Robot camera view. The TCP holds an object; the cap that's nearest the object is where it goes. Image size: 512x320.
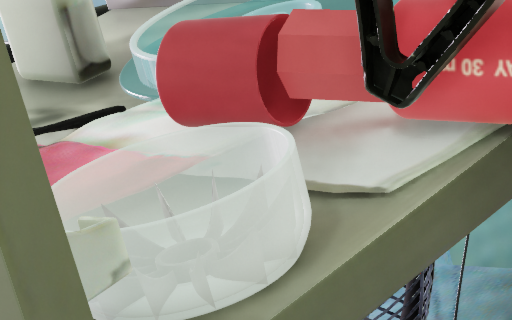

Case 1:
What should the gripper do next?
Tilt the object's back end 3.4 degrees toward the top of the picture, pivoting on its leading end. Move the object 4.7 mm toward the bottom of the picture and 1.8 mm nearer to the camera. Then push it straight in.

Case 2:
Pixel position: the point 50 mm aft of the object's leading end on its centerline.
(450, 58)

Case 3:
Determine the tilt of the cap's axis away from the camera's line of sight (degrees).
57.5 degrees

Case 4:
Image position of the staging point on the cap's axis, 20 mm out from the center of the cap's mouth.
(343, 68)

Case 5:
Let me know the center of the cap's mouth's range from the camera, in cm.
58.7 cm

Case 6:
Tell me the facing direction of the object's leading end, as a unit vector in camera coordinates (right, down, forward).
[-0.84, -0.06, 0.54]

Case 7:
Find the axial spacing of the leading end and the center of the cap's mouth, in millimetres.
4.3 mm

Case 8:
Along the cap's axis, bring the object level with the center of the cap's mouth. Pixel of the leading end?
(288, 54)

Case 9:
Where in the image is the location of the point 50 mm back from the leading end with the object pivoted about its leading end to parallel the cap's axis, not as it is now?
(450, 48)
